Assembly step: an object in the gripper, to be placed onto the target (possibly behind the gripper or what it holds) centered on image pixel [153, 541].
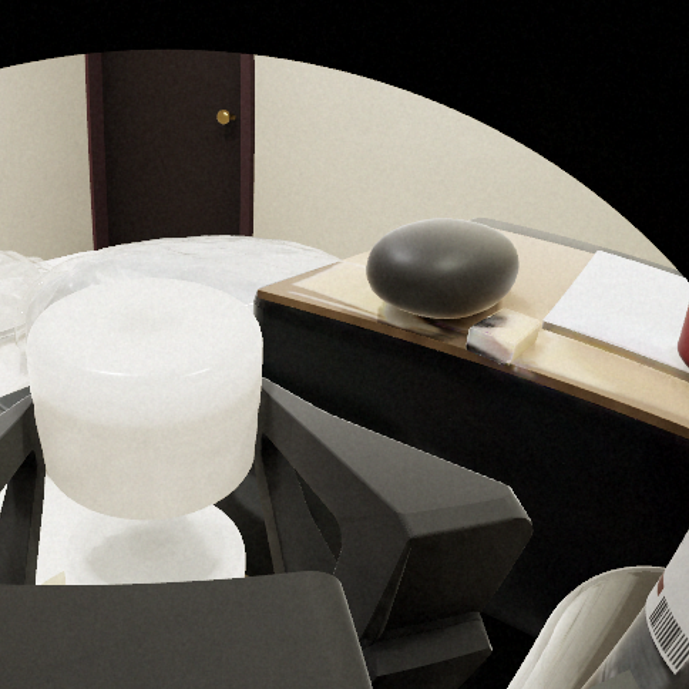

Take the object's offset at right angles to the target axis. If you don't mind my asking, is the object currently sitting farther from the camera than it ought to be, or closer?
farther
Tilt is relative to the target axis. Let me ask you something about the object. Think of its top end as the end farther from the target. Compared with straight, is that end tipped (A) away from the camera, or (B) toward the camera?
B
